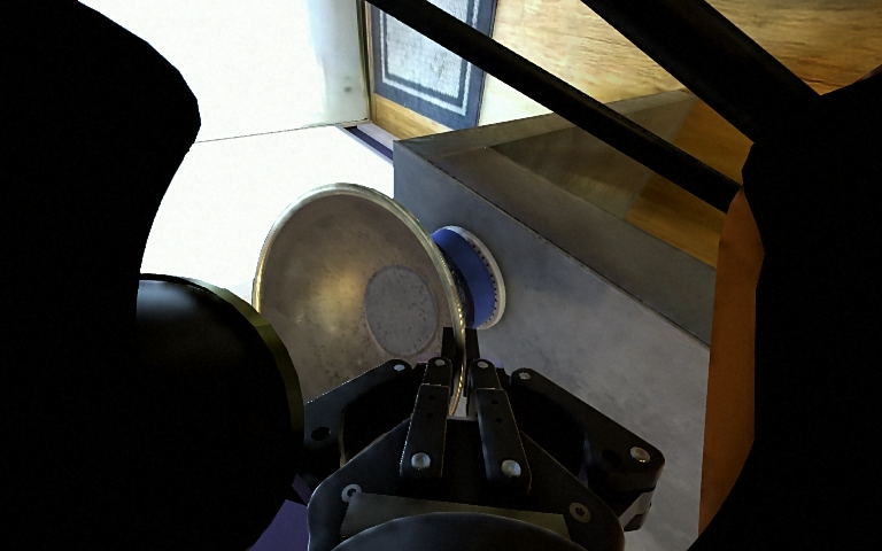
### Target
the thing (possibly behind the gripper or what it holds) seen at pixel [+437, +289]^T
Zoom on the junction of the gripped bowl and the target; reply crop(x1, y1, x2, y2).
crop(250, 190, 490, 430)
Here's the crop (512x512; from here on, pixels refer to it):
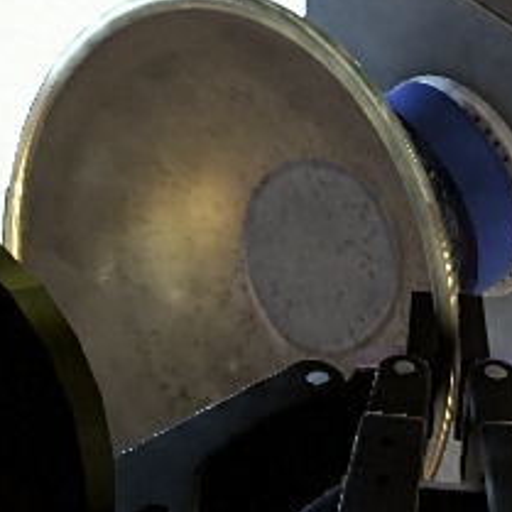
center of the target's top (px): [399, 211]
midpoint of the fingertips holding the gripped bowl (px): [444, 324]

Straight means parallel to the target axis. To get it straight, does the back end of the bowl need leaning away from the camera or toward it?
Away from the camera
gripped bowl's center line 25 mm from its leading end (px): [277, 263]
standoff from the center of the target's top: 34.9 mm
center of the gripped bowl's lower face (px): [315, 253]

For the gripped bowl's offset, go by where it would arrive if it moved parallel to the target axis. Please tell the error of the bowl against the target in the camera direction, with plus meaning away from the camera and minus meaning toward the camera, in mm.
+20.0 mm
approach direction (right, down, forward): [0.77, -0.38, 0.52]
